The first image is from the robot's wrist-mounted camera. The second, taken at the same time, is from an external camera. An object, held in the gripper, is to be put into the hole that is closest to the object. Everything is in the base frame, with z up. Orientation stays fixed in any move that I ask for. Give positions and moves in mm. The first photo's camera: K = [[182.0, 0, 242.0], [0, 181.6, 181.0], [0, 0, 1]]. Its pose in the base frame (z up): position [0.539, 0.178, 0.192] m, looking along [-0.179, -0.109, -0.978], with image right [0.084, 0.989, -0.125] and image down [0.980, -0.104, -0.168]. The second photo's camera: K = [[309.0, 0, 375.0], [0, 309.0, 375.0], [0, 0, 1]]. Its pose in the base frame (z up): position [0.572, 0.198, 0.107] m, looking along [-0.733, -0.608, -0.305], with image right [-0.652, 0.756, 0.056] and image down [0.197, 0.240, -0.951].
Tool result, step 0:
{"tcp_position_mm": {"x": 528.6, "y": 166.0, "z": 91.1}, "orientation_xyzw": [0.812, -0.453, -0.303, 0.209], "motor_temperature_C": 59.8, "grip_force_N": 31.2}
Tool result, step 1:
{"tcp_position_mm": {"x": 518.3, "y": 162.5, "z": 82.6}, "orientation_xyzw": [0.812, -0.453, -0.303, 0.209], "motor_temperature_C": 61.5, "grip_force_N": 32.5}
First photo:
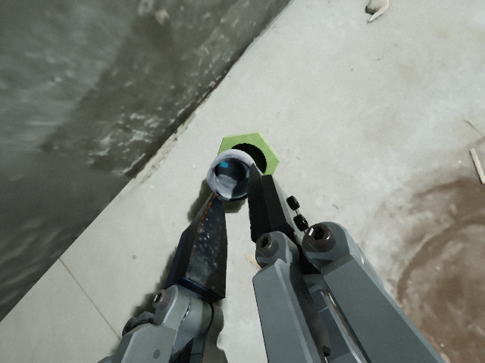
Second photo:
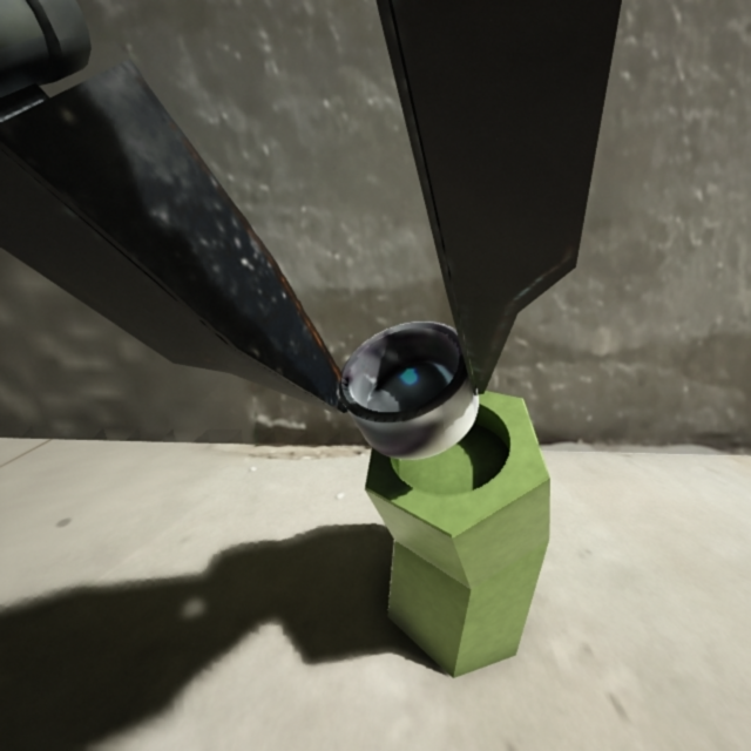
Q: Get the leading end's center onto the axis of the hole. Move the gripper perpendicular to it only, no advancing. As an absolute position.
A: {"x": 517.9, "y": 168.2, "z": 83.3}
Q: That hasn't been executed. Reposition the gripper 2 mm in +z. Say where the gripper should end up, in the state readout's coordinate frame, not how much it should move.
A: {"x": 518.3, "y": 162.5, "z": 84.6}
